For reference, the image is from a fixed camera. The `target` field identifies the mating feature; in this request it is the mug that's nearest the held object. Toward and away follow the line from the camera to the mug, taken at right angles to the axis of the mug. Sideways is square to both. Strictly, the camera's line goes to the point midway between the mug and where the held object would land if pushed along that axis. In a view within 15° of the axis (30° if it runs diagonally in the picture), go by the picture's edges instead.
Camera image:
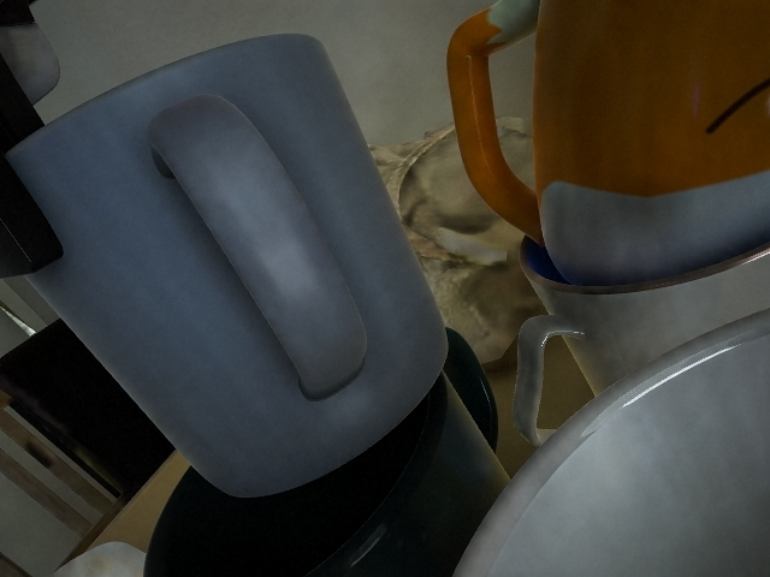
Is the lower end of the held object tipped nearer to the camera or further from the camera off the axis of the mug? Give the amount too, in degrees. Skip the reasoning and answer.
4 degrees nearer
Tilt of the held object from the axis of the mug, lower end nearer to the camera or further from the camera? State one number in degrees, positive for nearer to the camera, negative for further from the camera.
4
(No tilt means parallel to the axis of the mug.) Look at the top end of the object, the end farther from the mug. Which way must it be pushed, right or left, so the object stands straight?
Left
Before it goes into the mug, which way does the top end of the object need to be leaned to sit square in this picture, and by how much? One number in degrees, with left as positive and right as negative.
5°
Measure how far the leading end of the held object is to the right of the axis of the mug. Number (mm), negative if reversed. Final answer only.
18.2
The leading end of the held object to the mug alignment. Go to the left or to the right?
Left
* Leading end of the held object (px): (331, 395)
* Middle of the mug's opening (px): (290, 447)
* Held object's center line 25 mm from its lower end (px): (288, 325)
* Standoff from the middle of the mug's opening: 4.3 mm
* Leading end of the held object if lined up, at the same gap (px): (282, 437)
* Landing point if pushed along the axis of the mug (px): (339, 405)
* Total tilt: 7 degrees
